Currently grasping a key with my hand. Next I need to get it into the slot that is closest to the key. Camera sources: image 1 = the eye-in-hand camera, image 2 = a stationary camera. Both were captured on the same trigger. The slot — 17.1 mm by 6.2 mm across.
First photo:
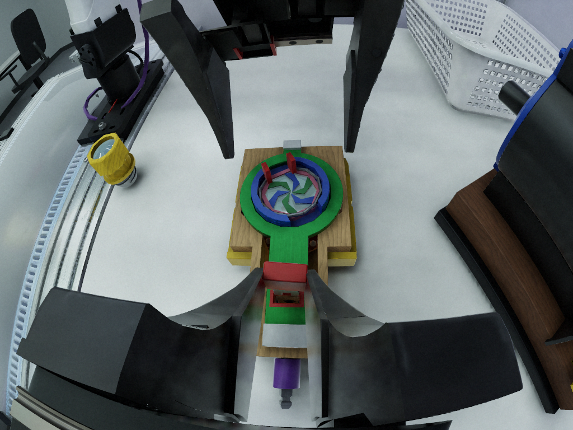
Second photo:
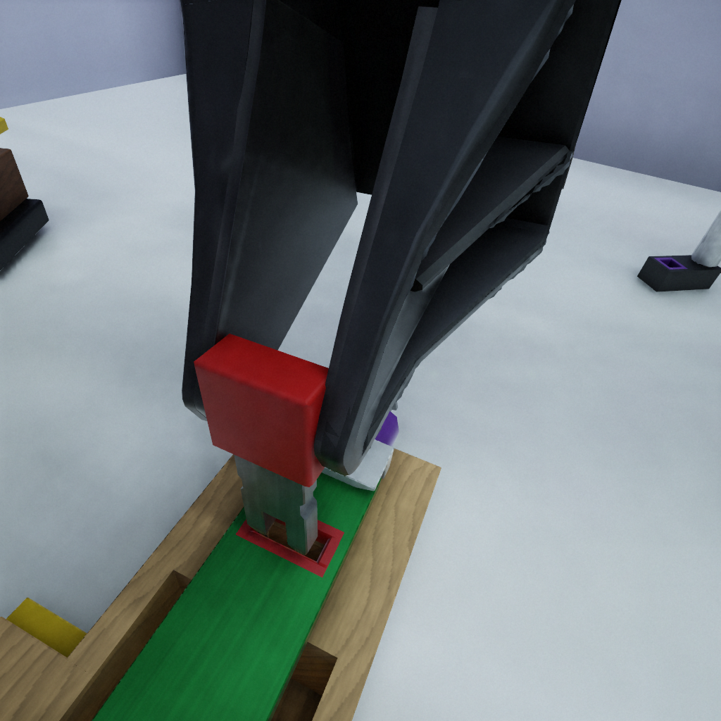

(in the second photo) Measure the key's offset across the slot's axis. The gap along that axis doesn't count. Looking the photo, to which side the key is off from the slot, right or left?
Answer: Left
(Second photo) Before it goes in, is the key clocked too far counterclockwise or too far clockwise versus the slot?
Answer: clockwise
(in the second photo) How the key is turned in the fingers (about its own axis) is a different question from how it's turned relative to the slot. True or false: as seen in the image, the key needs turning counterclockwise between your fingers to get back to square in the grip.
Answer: True
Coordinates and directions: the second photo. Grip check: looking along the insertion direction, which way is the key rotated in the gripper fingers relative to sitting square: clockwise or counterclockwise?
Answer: Clockwise
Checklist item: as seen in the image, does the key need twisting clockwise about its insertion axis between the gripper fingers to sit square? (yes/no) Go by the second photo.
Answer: No
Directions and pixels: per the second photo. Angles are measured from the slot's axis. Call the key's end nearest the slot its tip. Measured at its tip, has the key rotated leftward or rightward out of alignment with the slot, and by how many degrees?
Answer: Rightward, 3°
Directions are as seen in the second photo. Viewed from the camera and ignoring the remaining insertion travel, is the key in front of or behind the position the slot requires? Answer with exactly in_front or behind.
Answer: in_front
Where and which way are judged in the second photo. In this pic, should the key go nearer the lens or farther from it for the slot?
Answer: Farther
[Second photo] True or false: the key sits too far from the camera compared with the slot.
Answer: False
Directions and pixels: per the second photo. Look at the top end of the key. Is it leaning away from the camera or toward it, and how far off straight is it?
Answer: Away from the camera, 4 degrees
